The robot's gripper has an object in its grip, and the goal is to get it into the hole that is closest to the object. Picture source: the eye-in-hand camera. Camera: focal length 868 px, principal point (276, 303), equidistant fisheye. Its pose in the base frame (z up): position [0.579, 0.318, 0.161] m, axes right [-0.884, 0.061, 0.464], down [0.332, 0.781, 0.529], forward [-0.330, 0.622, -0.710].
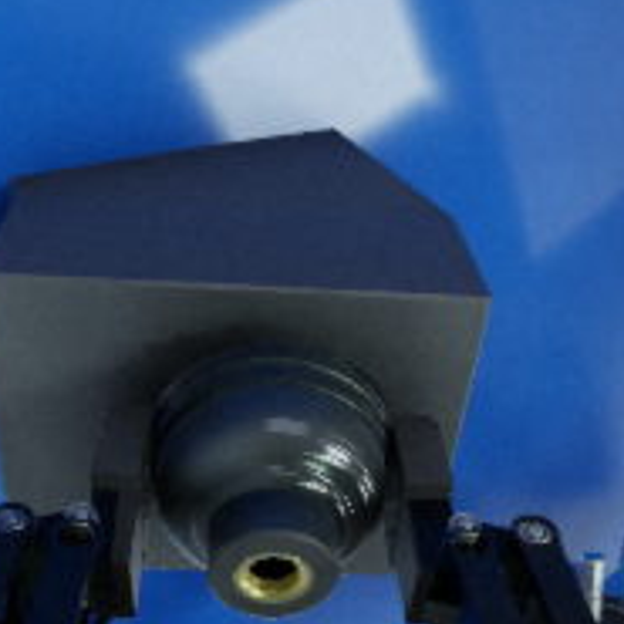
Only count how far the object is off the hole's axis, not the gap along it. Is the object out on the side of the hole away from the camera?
No
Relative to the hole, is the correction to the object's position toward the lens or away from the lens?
Away from the lens
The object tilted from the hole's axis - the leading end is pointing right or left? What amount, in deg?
0°
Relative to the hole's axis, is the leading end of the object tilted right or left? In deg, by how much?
0°
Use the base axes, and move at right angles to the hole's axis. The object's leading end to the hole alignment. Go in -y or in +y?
+y
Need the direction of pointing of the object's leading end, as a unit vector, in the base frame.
[-0.43, 0.13, -0.89]
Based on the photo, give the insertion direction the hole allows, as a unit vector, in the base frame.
[-0.43, 0.13, -0.89]
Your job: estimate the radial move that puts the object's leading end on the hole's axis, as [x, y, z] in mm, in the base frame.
[-0.1, 7.0, 1.1]
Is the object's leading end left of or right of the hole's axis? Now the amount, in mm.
Left, 1 mm
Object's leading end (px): (269, 442)
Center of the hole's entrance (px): (274, 446)
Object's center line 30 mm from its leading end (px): (273, 572)
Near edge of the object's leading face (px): (265, 341)
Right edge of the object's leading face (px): (389, 436)
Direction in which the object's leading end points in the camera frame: [-0.02, -0.51, 0.86]
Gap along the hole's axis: 7 mm
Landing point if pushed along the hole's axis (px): (268, 416)
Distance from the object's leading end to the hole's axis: 7 mm
